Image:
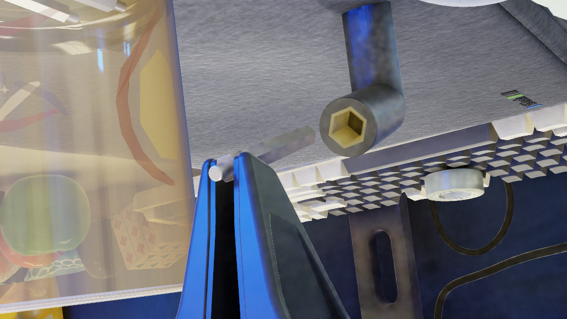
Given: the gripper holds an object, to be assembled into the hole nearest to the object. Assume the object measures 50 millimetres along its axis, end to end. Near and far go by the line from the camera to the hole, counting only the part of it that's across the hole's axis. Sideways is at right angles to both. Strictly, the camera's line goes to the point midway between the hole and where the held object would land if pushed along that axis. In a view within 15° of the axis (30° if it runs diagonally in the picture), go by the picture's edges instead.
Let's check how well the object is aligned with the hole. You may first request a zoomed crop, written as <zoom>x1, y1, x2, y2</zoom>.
<zoom>240, 30, 420, 210</zoom>
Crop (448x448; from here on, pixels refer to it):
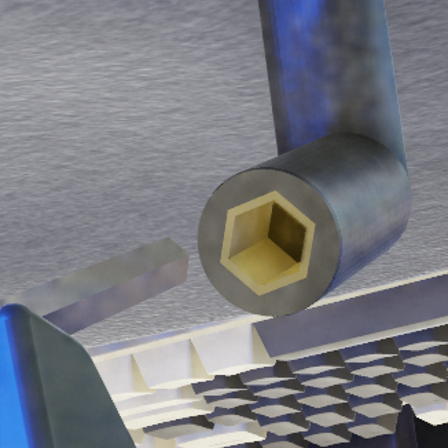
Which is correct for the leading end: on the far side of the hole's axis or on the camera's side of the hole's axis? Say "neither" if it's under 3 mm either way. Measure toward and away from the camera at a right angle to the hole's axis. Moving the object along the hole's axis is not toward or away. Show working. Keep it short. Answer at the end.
Leading end at (165, 263), hole at (267, 243)
Gap along the axis ≈ 26.3 mm
Pushed straight in, it lands at (251, 219)
Its miss has a component of 1.9 px away from the camera
Scale that way ≈ 8.26 px/mm
Offset = 1.9 / 8.26 = 0.2 mm
Answer: neither
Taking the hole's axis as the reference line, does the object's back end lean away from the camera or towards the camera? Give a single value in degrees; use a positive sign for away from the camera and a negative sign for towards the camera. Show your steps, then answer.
Leading end at (165, 263)
30 mm back along its center line: (46, 313)
If it were straight, that would be at (32, 331)
The difference has a component of 20.3 px towards the camera
At about 10.46 px/mm, that's 20.3 / 10.46 = 1.9 mm
Its back end leans asin(1.9 / 30) = 4° that way, so its leading end points away from the camera
Answer: -4
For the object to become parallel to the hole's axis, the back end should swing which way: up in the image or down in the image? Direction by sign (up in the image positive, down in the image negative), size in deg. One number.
-2
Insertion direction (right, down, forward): [0.40, -0.22, 0.89]
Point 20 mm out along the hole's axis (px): (205, 278)
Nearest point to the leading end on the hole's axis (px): (182, 291)
